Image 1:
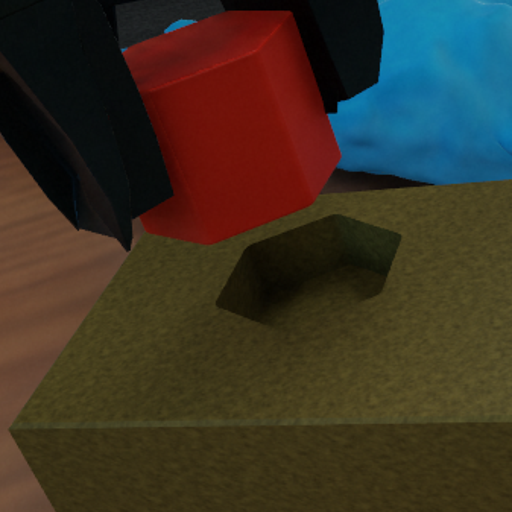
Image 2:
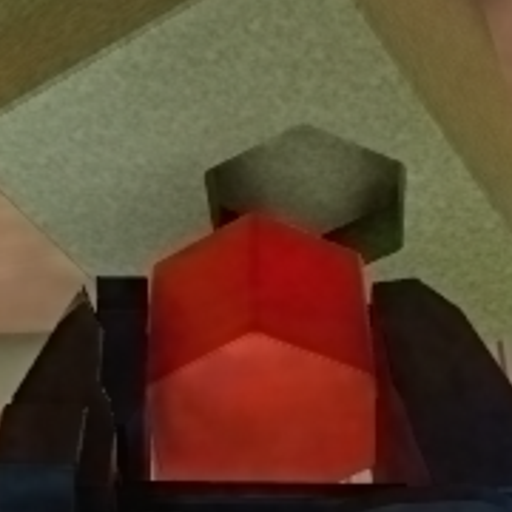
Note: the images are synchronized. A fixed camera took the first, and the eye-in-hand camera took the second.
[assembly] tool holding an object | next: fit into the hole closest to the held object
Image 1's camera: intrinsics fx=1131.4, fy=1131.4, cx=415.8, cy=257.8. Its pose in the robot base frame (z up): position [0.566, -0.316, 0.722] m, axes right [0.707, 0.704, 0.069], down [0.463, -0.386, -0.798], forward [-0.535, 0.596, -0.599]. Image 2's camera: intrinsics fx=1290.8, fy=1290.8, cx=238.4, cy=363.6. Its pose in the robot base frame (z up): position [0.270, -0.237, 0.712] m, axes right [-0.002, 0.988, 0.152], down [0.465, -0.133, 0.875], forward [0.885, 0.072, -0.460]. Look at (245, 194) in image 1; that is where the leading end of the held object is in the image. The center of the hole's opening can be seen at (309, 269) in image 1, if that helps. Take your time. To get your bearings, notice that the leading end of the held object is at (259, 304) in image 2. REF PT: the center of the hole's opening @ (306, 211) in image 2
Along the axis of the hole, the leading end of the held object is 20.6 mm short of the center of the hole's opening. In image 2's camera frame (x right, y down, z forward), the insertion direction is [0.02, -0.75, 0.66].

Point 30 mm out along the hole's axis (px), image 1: (260, 125)
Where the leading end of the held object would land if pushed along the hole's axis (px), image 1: (280, 291)

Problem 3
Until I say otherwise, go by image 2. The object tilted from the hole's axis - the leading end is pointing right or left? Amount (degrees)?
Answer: 1° left

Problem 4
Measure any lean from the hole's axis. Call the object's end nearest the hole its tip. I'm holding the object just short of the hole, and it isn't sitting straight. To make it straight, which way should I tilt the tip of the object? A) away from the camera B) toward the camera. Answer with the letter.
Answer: B
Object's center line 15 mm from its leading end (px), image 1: (213, 114)
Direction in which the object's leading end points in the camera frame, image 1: [0.28, 0.84, 0.46]
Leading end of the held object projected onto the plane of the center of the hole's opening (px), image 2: (261, 212)
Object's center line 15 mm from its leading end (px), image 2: (260, 371)
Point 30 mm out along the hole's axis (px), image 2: (308, 349)

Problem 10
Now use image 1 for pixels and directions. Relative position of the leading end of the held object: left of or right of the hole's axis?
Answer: Left

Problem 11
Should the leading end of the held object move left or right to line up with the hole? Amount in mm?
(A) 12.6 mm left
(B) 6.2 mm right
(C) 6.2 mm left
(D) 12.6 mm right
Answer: B

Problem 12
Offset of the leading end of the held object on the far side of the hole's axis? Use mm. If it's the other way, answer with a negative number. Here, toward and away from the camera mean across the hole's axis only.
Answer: -3.8

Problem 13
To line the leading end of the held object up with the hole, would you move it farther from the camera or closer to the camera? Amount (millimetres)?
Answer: 3.8 mm farther
